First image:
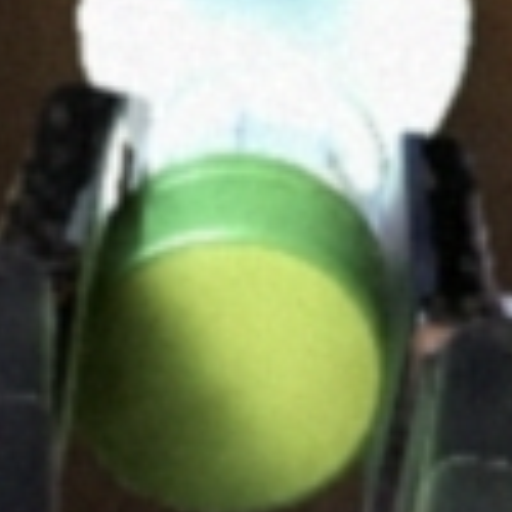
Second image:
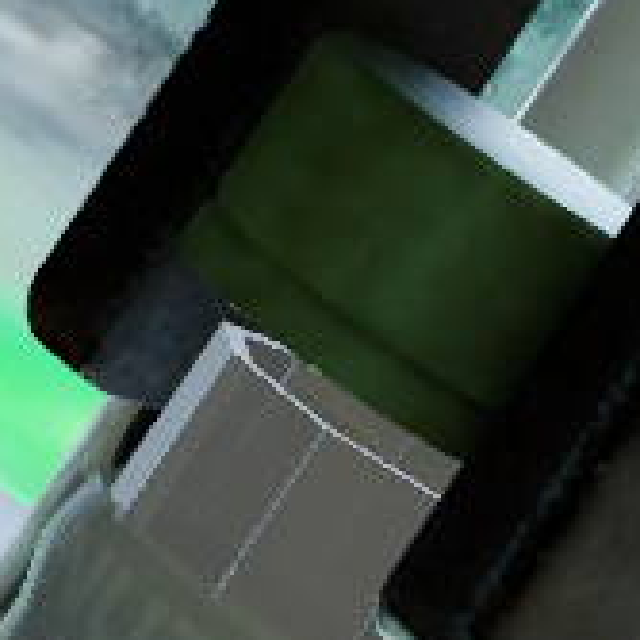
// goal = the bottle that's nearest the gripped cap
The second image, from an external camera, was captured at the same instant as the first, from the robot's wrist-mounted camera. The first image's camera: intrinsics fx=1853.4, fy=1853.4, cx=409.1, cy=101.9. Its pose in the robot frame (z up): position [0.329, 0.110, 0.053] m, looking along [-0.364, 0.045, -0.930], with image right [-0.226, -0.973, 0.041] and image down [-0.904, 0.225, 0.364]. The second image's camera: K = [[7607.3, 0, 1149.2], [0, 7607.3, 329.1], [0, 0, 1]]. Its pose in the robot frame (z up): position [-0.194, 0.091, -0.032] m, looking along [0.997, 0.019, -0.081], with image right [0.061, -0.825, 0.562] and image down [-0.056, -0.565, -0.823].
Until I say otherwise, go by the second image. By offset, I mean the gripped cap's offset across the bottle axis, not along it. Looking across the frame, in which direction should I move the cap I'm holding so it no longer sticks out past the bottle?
To the right.
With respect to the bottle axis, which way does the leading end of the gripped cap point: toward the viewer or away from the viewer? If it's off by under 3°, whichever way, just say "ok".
ok
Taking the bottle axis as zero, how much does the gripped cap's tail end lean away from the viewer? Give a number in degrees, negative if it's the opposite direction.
+1
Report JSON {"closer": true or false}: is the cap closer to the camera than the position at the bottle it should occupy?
{"closer": true}
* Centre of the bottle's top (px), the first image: [256, 263]
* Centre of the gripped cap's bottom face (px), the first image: [236, 292]
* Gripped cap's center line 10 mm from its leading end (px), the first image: [231, 345]
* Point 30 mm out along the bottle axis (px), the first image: [242, 438]
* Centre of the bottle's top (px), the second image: [373, 427]
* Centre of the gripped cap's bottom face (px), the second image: [369, 370]
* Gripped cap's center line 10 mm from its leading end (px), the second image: [463, 233]
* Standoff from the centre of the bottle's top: 3 mm
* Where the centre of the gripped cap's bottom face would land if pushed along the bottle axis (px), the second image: [342, 409]
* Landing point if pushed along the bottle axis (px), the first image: [237, 278]
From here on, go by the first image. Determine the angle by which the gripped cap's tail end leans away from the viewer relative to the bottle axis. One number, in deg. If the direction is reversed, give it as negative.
-1
